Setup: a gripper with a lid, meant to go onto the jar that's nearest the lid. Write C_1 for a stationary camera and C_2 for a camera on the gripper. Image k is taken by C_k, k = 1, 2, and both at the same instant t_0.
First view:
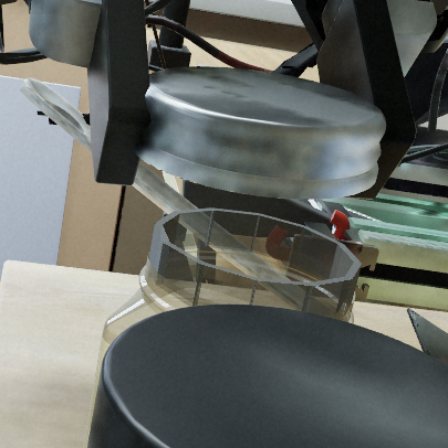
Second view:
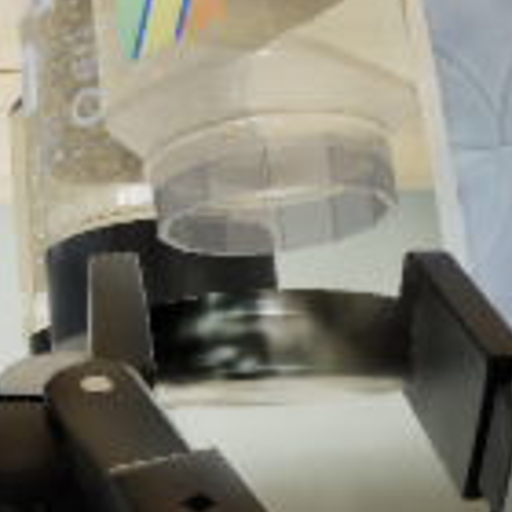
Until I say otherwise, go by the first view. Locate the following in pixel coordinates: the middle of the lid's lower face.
(252, 157)

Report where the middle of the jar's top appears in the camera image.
(257, 243)

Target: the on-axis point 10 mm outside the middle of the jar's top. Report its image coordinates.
(268, 191)

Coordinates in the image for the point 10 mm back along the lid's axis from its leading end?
(261, 102)

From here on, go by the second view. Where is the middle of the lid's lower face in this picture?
(268, 317)

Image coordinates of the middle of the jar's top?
(277, 223)

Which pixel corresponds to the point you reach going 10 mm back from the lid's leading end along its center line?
(271, 383)

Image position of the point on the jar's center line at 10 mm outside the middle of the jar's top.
(284, 284)

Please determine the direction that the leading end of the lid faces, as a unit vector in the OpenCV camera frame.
[-0.02, -0.98, 0.20]

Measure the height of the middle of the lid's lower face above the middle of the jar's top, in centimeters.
1.54

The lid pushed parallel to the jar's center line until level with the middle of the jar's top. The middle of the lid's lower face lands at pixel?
(257, 220)

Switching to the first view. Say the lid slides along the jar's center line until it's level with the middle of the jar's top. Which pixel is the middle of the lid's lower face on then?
(236, 237)

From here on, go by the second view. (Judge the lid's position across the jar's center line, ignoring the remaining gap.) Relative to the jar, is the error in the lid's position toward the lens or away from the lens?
Toward the lens

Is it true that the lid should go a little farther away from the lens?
Yes

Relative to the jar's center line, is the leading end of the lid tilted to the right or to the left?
right

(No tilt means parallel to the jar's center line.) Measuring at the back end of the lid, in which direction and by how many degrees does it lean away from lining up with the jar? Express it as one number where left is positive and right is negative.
+3.5°

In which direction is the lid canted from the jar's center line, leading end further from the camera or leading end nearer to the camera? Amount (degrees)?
1.2° nearer

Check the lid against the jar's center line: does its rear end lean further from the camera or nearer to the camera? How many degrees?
1.2° further

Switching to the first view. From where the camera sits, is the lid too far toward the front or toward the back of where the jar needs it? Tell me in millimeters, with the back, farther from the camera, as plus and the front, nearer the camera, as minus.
+1.0 mm
